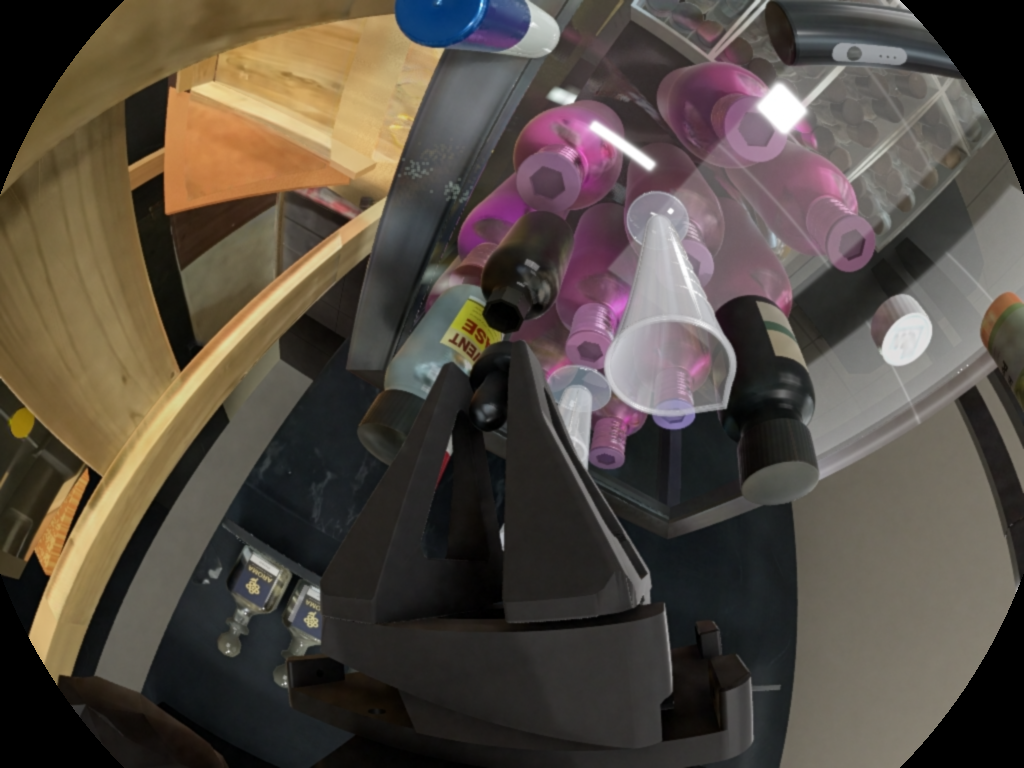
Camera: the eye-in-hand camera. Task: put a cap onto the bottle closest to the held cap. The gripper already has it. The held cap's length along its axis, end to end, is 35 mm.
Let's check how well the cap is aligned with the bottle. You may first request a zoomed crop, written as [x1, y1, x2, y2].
[400, 280, 620, 500]
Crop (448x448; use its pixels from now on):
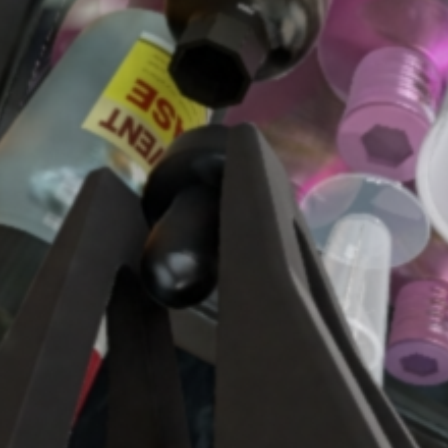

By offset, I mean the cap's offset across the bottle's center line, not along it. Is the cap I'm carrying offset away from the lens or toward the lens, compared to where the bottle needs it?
It's offset away from the lens.

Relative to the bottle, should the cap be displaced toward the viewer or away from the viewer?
Toward the viewer

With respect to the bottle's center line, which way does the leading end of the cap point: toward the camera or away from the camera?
away

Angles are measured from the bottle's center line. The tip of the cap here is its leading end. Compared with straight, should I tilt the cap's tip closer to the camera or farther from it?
Closer to the camera.
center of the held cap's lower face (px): (219, 181)
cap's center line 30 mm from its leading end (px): (180, 269)
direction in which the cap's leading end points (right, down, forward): [0.17, -0.44, 0.88]
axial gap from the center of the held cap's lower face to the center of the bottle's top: 22.4 mm
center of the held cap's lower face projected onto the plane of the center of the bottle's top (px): (252, 103)
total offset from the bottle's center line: 10.1 mm
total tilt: 21.1°
